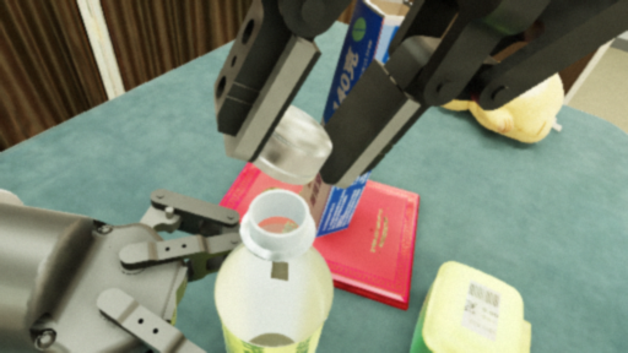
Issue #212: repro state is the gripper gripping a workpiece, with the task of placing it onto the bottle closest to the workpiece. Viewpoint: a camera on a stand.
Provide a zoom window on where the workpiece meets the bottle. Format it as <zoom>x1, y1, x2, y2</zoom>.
<zoom>140, 110, 370, 340</zoom>
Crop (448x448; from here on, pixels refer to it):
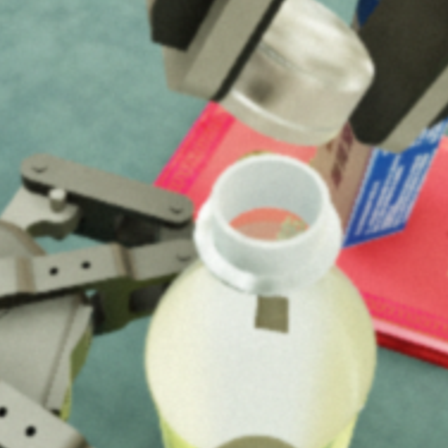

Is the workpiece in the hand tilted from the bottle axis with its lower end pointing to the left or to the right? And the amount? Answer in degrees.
25° left

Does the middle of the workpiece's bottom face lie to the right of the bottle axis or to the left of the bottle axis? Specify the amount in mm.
1.8 mm left

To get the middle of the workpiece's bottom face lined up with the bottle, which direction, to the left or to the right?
right

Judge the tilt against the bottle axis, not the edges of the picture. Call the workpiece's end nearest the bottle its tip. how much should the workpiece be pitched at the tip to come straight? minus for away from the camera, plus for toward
-9°

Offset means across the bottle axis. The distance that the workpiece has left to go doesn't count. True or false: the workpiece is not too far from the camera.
True

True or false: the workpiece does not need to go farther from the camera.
False

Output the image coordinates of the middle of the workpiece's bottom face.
x=268, y=86

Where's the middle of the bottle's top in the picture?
x=271, y=197

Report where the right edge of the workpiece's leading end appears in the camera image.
x=339, y=119

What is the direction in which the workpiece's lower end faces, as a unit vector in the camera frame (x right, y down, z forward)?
[-0.52, 0.70, 0.49]

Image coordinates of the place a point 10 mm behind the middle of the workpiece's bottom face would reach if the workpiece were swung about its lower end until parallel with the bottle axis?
x=271, y=38

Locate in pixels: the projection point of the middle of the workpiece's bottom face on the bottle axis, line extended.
x=280, y=68

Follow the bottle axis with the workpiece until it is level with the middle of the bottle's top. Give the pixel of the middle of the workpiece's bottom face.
x=261, y=215
